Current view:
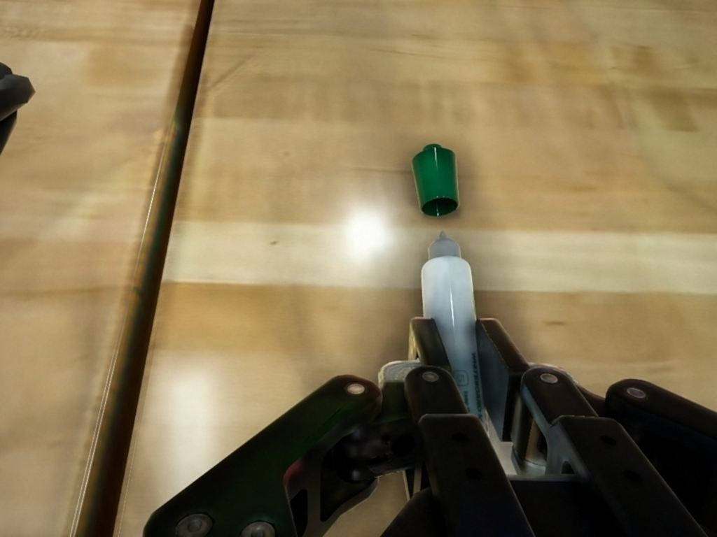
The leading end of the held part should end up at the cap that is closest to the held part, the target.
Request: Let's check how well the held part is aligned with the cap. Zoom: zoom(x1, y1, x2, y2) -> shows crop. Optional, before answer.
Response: zoom(320, 100, 540, 320)
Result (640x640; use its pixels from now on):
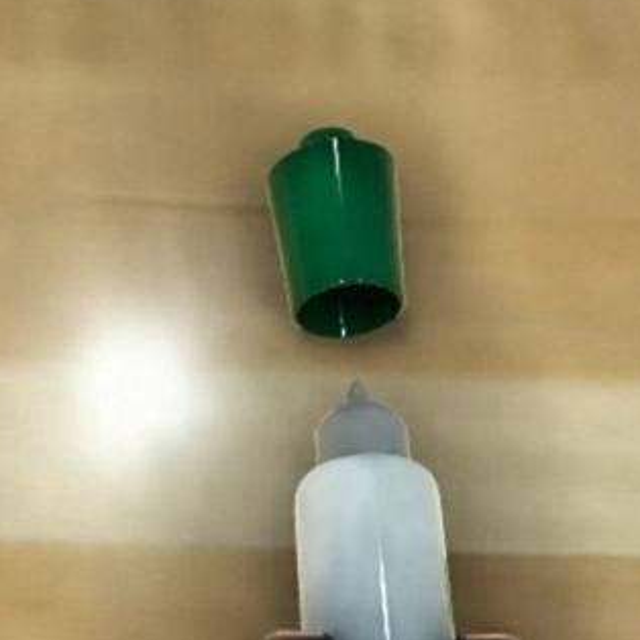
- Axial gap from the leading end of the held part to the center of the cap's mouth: 12 mm
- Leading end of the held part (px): [356, 382]
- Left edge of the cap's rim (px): [297, 318]
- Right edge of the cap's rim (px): [400, 303]
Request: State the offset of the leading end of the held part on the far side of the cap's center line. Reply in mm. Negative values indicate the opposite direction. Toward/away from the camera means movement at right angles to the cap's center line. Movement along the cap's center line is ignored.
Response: -2
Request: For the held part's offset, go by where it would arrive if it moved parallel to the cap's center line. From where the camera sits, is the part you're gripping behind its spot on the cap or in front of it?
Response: In front
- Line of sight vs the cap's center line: 60 deg
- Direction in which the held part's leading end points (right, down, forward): [0.01, -0.88, 0.48]
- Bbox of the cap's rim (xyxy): [297, 283, 399, 336]
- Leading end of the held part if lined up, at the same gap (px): [358, 390]
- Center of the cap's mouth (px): [348, 310]
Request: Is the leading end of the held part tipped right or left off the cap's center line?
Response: Right
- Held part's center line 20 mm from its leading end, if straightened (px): [375, 524]
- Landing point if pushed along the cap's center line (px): [346, 302]
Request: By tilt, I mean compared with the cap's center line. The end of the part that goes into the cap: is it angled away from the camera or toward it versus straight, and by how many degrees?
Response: Away from the camera, 6°
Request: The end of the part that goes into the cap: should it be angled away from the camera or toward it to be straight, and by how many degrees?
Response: Toward the camera, 6°
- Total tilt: 6 deg
